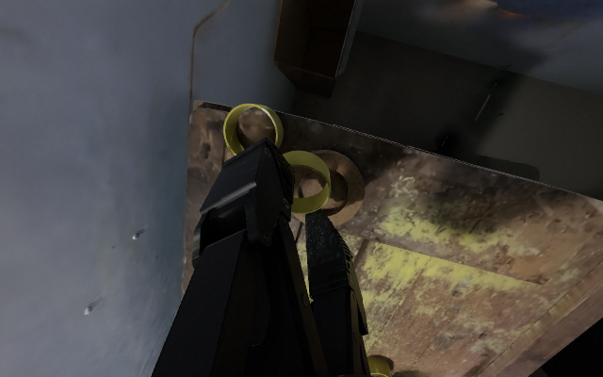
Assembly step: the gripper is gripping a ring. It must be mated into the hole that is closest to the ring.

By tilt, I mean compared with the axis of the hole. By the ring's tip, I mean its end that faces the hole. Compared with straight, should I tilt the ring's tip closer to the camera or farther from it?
Farther from the camera.
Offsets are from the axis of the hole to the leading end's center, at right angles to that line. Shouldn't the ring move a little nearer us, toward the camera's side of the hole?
No
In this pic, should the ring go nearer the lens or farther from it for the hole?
Farther
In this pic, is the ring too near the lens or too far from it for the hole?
Too near
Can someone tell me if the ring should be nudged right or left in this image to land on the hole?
It should be nudged right.
